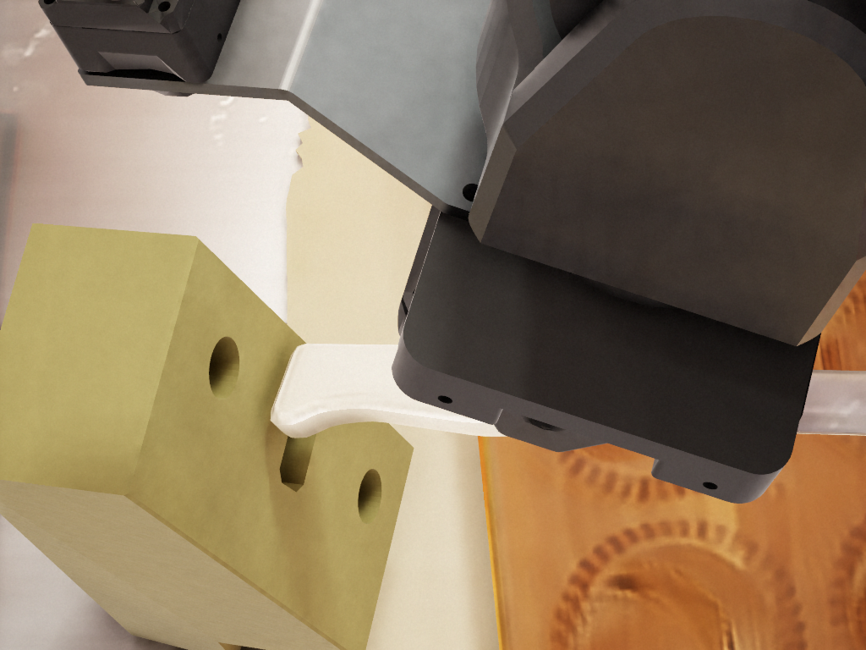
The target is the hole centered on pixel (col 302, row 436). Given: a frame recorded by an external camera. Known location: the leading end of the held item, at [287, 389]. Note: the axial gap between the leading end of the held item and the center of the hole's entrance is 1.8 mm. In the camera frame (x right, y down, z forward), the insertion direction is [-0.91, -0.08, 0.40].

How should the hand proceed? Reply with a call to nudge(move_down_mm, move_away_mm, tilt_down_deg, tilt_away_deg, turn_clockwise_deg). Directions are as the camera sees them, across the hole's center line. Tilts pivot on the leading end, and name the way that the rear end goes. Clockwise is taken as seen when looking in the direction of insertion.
nudge(9.8, 13.2, 3, 6, -10)

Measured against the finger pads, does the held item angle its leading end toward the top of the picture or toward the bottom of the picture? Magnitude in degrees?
up, 0.6°

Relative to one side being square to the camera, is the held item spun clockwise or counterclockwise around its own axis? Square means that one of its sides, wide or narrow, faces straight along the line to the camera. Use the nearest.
clockwise

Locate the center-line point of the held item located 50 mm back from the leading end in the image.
[491, 398]

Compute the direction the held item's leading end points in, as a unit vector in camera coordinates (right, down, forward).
[-0.87, -0.02, 0.49]

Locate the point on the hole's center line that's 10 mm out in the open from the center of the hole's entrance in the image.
[342, 441]

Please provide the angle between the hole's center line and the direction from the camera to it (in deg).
63.9°

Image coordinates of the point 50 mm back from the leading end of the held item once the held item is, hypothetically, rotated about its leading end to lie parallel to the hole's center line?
[501, 412]

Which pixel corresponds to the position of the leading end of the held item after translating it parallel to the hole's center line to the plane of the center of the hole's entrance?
[280, 388]
